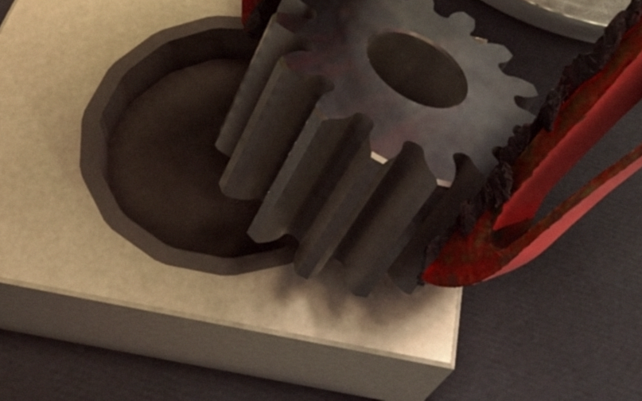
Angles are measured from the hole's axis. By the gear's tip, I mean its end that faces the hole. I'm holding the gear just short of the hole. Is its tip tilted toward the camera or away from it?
Toward the camera.
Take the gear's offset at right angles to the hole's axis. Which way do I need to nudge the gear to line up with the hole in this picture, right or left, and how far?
Left, 19 mm
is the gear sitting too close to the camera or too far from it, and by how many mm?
too close to the camera, 11 mm
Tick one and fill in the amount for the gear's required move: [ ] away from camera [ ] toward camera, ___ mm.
Away from camera, 11 mm
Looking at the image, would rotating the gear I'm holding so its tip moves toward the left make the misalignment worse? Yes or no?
Yes
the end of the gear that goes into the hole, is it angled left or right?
left
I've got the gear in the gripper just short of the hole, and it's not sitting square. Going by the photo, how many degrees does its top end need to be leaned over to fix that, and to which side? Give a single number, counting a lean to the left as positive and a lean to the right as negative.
16°
